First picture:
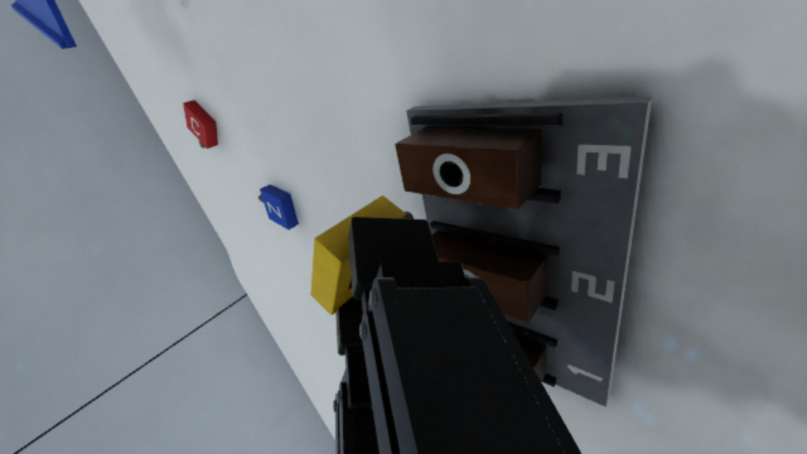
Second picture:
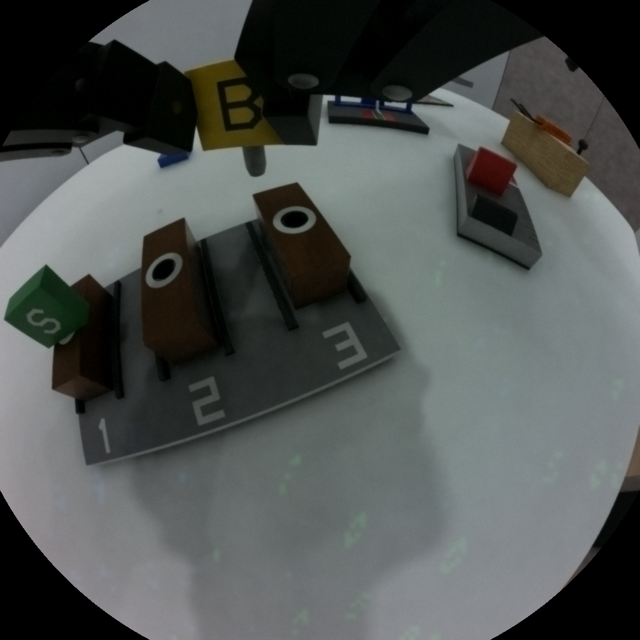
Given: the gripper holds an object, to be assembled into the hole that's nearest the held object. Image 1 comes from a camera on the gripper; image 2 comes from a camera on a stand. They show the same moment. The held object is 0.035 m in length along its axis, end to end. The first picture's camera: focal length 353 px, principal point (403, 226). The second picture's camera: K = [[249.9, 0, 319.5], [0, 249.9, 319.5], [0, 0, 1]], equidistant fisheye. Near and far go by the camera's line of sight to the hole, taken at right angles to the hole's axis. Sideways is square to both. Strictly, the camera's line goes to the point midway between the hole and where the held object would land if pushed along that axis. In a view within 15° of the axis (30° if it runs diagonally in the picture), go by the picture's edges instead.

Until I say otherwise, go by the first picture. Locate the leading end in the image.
(409, 217)
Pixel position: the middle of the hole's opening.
(451, 174)
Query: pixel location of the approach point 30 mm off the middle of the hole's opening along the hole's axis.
(391, 218)
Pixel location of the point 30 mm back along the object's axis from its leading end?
(338, 269)
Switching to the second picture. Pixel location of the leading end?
(257, 173)
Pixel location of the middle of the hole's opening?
(294, 219)
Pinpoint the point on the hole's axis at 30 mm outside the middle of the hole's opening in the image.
(287, 132)
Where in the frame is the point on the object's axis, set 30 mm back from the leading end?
(243, 75)
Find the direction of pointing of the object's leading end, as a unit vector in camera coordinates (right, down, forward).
[-0.01, 0.47, 0.88]
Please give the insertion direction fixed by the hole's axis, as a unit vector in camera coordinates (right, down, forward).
[0.00, 0.46, 0.89]
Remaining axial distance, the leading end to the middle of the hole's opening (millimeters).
16.5 mm
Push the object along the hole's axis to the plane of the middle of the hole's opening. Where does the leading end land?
(265, 215)
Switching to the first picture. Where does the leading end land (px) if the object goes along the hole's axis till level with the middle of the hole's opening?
(438, 194)
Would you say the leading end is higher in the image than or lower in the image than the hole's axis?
lower
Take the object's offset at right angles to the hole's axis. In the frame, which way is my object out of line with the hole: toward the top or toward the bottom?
bottom
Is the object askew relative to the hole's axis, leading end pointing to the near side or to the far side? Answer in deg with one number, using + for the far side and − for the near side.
0
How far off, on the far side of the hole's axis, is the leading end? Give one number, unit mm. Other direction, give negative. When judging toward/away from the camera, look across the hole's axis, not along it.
9.9
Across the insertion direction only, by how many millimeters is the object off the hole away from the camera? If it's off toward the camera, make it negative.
+9.9 mm
